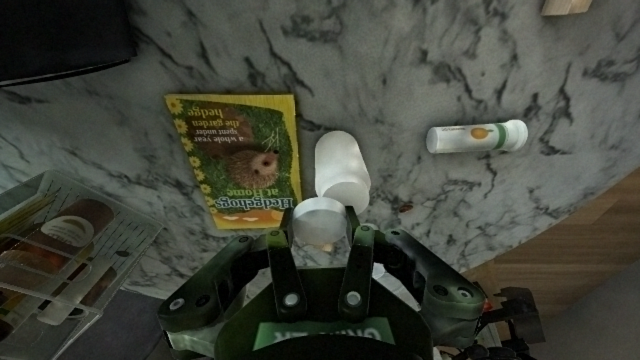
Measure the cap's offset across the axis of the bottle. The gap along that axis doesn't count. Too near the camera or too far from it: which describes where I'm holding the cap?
Too far from it.
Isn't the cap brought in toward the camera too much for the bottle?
No
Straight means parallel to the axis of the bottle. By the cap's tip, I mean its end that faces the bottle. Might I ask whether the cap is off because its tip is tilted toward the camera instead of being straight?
Yes
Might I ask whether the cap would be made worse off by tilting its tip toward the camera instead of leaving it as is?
Yes
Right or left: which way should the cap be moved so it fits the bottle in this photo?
right
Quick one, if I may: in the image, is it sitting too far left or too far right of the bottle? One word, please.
left
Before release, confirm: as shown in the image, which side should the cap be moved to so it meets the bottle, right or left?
Right
